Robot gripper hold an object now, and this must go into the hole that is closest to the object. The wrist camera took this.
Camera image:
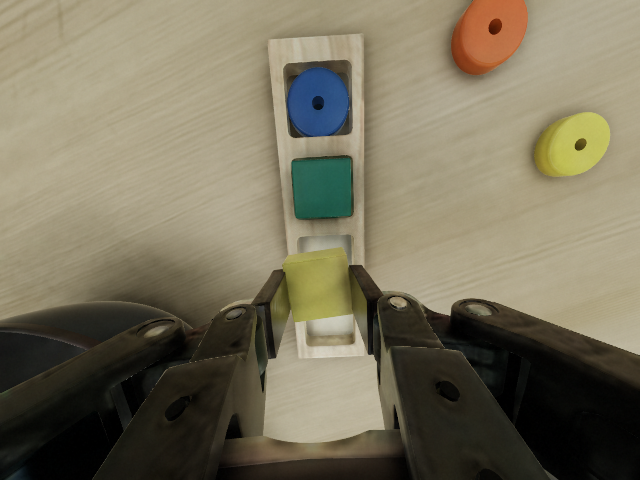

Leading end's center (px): (319, 277)
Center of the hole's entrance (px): (326, 262)
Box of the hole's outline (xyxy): [296, 233, 355, 288]
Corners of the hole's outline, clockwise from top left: (296, 236), (354, 233), (355, 285), (300, 288)
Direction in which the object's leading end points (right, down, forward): [0.00, -0.19, 0.98]
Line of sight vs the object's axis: 22 degrees
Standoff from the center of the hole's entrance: 25.9 mm
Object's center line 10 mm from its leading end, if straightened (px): (319, 285)
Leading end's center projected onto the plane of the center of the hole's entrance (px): (319, 261)

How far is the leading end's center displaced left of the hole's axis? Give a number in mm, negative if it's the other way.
+5.0

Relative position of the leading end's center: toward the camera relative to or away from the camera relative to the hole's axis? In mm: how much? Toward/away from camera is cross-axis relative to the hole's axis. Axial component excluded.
0.3 mm toward

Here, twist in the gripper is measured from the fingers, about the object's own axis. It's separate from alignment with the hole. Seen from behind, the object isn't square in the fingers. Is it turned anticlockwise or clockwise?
anticlockwise

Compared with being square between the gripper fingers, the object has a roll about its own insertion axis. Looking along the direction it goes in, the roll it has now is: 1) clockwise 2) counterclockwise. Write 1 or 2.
2

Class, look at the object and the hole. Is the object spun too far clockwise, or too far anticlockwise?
anticlockwise

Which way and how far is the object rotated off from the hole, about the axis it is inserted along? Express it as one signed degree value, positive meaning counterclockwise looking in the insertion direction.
+6°
